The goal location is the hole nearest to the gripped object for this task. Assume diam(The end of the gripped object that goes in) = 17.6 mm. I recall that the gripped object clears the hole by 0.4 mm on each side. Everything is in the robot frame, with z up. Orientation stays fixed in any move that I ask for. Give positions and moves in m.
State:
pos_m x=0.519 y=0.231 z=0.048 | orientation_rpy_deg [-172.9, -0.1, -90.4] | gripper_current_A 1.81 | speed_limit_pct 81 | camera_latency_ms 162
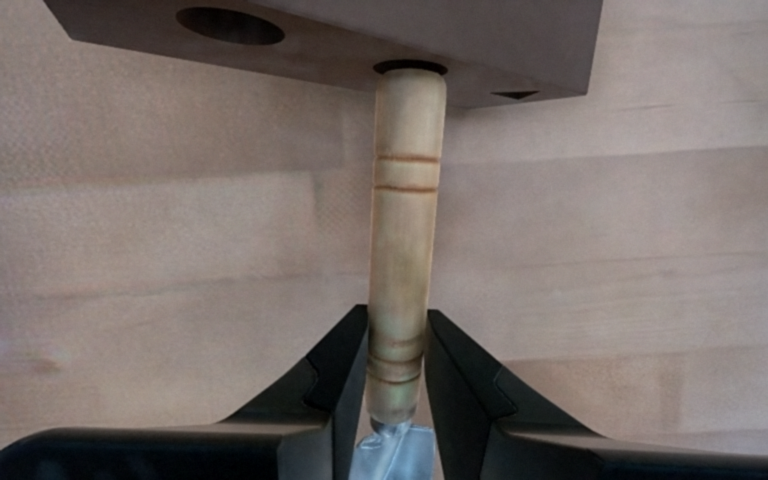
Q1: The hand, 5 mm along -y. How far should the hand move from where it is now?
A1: x=0.000 y=-0.005 z=0.000
